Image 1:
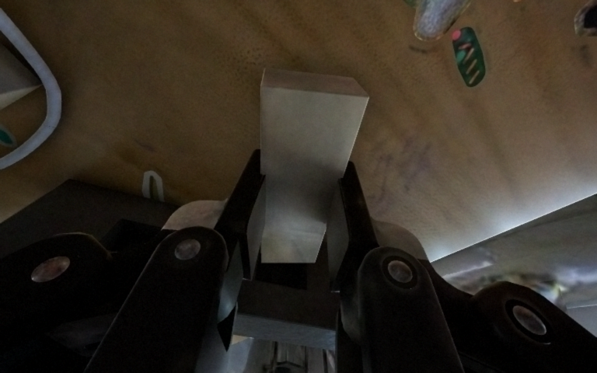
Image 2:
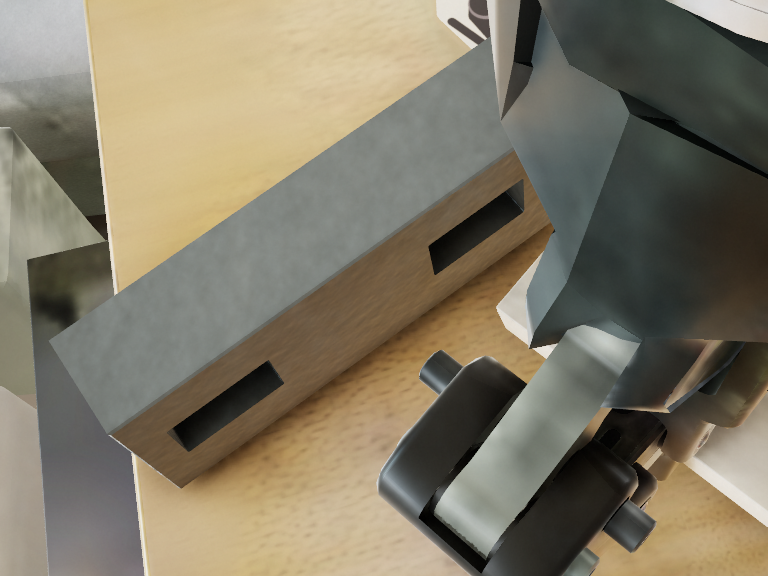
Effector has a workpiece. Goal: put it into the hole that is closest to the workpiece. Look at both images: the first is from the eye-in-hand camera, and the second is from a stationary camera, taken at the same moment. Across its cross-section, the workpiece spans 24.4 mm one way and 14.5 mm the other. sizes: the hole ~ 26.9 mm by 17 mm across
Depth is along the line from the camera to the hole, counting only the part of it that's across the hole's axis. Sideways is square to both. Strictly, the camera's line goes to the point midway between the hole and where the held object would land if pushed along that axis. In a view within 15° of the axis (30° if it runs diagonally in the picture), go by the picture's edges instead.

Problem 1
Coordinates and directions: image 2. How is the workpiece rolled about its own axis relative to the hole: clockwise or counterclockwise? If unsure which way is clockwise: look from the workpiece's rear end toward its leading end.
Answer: counterclockwise
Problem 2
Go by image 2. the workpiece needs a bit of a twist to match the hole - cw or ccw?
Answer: cw
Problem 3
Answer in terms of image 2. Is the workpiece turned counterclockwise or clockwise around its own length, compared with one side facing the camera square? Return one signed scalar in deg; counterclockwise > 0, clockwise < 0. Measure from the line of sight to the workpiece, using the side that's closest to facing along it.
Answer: -12
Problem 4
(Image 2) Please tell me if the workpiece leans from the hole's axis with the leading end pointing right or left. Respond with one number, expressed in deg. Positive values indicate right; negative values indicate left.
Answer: -12
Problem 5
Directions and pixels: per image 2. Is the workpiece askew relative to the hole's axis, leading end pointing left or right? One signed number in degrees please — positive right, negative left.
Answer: -12
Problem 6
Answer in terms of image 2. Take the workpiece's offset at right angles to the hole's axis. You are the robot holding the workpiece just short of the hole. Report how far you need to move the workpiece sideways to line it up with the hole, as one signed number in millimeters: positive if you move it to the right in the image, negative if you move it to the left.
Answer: -2.4 mm
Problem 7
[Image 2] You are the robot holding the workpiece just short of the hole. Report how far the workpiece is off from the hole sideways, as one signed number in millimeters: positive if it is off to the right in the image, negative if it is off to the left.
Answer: +2.4 mm
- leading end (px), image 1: (288, 249)
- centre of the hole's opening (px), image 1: (282, 269)
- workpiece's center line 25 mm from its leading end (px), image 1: (293, 214)
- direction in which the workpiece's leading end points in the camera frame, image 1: [-0.11, 0.74, 0.66]
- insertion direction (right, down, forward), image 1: [-0.32, 0.74, 0.59]
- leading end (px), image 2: (534, 277)
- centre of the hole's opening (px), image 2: (478, 228)
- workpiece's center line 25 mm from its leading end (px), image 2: (623, 341)
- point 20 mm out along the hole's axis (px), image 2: (532, 290)
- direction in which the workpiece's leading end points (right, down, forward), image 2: [-0.72, -0.56, 0.41]
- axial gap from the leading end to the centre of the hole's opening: 1.77 cm
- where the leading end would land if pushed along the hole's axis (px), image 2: (486, 222)
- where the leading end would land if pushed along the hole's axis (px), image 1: (278, 268)
